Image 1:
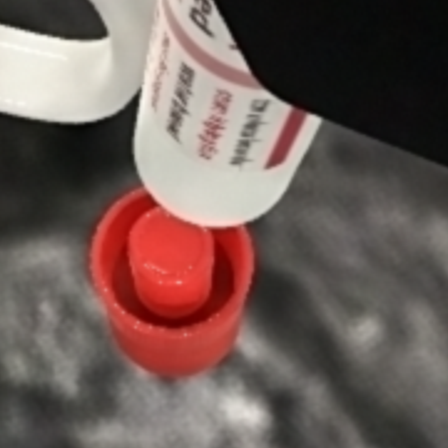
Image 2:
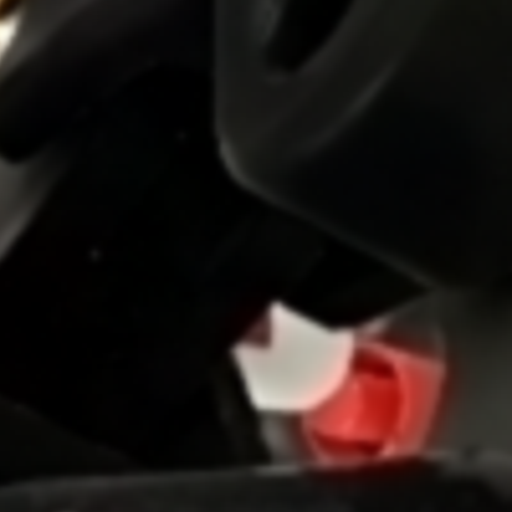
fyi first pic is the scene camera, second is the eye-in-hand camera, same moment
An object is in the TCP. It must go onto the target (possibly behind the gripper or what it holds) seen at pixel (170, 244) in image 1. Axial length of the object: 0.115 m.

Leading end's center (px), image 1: [213, 151]
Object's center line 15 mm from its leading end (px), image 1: [230, 100]
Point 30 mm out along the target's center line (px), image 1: [164, 144]
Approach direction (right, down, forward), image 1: [0.09, 0.48, 0.87]
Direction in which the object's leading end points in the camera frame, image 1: [-0.01, 0.43, 0.90]
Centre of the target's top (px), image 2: [332, 401]
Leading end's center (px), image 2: [299, 347]
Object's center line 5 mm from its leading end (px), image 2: [277, 343]
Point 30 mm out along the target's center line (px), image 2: [185, 373]
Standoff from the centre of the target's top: 14.1 mm
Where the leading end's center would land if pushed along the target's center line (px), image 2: [363, 361]
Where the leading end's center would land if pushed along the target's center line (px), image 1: [212, 197]

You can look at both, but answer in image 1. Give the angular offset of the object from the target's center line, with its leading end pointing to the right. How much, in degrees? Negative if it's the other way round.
-6

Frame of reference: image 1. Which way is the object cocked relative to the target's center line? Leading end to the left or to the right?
Left

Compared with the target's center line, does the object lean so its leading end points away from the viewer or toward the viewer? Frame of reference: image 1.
Away

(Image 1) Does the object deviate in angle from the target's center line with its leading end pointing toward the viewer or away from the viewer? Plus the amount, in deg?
3 deg away

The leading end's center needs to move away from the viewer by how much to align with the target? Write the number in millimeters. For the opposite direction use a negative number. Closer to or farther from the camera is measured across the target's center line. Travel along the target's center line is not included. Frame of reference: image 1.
-5.5

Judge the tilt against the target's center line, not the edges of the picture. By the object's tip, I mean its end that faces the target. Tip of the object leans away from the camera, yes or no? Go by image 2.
Yes

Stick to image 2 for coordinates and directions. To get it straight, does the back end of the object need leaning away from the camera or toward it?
Away from the camera
